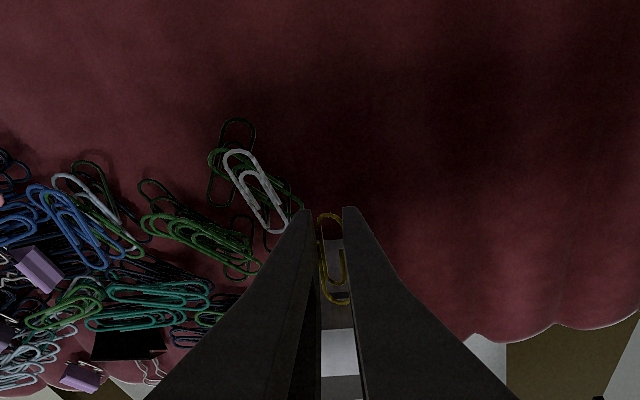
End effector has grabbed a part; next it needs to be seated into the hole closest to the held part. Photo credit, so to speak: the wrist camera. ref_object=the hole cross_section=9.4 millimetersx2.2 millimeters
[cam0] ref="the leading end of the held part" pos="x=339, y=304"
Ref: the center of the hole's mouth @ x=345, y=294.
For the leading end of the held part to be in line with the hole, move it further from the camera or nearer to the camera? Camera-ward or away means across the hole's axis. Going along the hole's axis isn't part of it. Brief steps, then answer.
Leading end at x=339, y=304, hole at x=345, y=294
Gap along the axis ≈ 0.7 mm
Pushed straight in, it lands at x=339, y=305
Its miss has a component of 10.1 px nearer to the camera
Scale that way ≈ 3.13 px/mm
Offset = 10.1 / 3.13 = 3.2 mm
Final answer: Further
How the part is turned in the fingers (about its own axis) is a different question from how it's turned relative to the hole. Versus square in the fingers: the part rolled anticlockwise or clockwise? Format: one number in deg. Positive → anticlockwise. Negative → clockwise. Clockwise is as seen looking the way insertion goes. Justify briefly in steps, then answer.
Across its leading end, its midline runs from x=328, y=301 to x=349, y=306
Square in the fingers, that would run from x=327, y=304 to x=350, y=303
So it's rolled about 22° clockwise
Final answer: -22
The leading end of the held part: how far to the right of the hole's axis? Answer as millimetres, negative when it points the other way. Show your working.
Leading end at x=339, y=304, hole at x=345, y=294
Gap along the axis ≈ 0.7 mm
Pushed straight in, it lands at x=339, y=305
Its miss has a component of 7.2 px to the left
Scale that way ≈ 3.83 px/mm
Offset = 7.2 / 3.83 = 1.9 mm
Final answer: -1.9
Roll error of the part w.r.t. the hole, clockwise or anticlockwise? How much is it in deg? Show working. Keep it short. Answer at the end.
Across its leading end, its midline runs from x=328, y=301 to x=349, y=306
Matched to the hole, that would run from x=327, y=304 to x=350, y=303
So it's rolled about 23° clockwise
Final answer: 23 degrees clockwise
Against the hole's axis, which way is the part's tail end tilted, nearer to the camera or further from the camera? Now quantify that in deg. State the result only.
5 degrees further
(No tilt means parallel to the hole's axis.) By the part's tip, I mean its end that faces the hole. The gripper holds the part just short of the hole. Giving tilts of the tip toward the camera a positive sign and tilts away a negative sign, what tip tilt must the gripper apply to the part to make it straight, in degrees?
-5°
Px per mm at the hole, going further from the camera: 3.1
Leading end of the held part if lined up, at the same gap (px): x=345, y=293
